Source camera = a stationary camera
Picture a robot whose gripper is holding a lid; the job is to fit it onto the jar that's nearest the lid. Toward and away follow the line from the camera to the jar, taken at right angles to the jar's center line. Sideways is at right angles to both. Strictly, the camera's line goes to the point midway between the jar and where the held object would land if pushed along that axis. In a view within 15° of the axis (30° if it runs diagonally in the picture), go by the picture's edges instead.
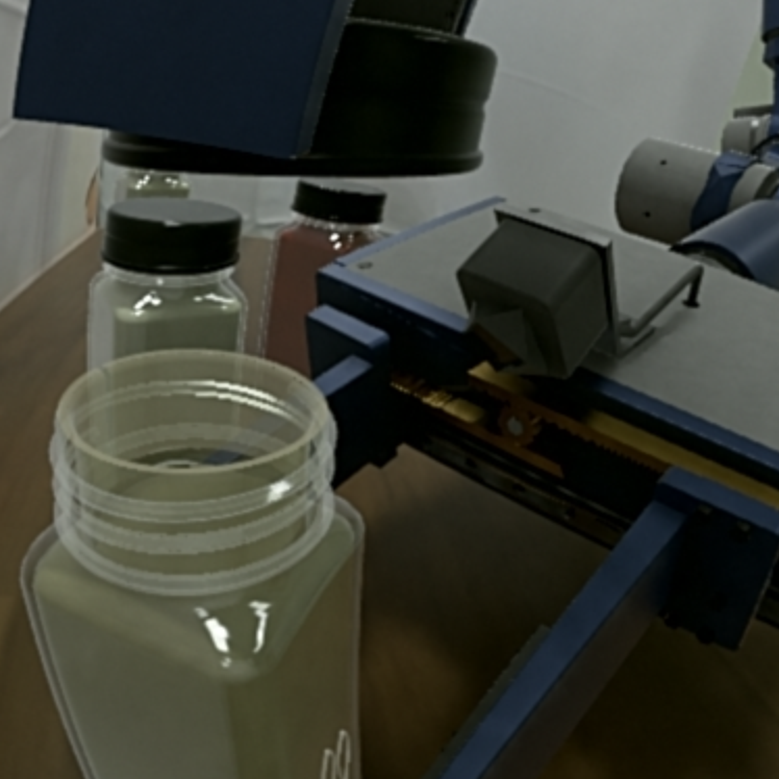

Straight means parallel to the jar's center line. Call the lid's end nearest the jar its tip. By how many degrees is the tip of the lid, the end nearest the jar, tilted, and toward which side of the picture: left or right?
6° to the right
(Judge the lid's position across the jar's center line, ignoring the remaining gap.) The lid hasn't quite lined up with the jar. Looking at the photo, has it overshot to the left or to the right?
It has overshot to the right.
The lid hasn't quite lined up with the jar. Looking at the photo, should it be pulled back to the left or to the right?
It should be pulled back to the left.
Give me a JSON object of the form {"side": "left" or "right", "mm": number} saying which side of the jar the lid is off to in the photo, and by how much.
{"side": "right", "mm": 7.9}
